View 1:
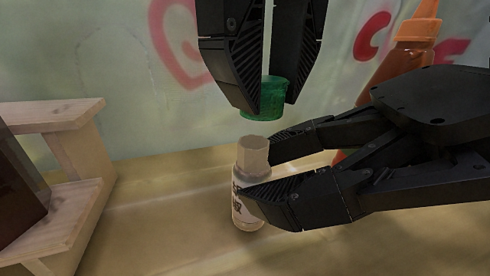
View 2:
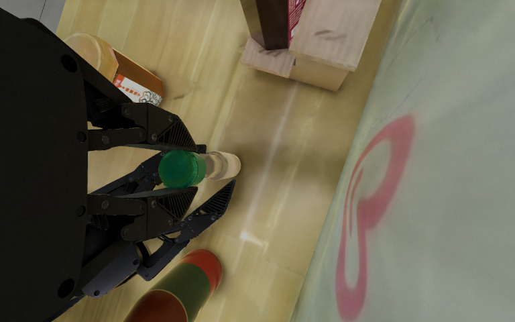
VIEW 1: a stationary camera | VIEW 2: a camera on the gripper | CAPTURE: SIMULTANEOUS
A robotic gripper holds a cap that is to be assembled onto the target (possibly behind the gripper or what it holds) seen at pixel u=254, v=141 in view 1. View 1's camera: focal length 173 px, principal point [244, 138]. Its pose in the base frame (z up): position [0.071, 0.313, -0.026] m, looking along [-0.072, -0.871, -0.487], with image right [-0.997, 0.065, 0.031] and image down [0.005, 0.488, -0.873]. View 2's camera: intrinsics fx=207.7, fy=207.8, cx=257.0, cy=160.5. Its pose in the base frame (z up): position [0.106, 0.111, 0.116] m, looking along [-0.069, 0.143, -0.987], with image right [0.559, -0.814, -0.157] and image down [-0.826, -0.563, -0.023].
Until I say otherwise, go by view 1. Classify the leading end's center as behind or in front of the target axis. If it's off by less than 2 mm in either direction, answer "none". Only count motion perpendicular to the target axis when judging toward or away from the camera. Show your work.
View 1: leading end at [260, 113], target at [254, 141]
View 2: leading end at [190, 169], target at [203, 165]
Let g be the gap along the axis, d the offset away from view 1's camera, and s the offset to the right in view 1
s ≈ 3.9 mm
In view 1 it looks 22.2 mm out along the axis: 0.86 g + 0.5 d - 0.01 s = 22.2
In view 2 it looks 12.3 mm out along the axis: 0.4 g - 0.67 d + 0.63 s = 12.3
Solving: g = 25.5 mm, d = 0.6 mm
Final answer: none
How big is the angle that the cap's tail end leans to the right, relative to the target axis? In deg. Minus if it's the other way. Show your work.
Leading end at [260, 113]
20 mm back along its center line: [262, 86]
If it were straight, that would be at [263, 87]
The difference has a component of 0.5 px to the left
At about 1.4 px/mm, that's 0.5 / 1.4 = 0.4 mm
Its tail end leans asin(0.4 / 20) = 1° that way, so its leading end points to the right
Final answer: -1
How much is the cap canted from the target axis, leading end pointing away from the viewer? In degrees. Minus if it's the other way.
-1
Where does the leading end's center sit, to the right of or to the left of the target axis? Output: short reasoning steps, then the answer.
Leading end at [260, 113], target at [254, 141]
Gap along the axis ≈ 25.5 mm
Pushed straight on, it lands at [258, 141]
Its miss has a component of 4.6 px to the right
Scale that way ≈ 1.19 px/mm
Offset = 4.6 / 1.19 = 3.9 mm
Final answer: right
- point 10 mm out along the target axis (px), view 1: [254, 131]
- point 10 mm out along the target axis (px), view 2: [199, 165]
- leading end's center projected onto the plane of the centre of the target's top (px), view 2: [201, 168]
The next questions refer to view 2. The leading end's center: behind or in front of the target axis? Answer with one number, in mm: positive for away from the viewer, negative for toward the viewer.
2.3
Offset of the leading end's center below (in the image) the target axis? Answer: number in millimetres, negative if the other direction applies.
3.2
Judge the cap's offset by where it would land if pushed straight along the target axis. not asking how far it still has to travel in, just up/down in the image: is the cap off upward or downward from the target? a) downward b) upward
a
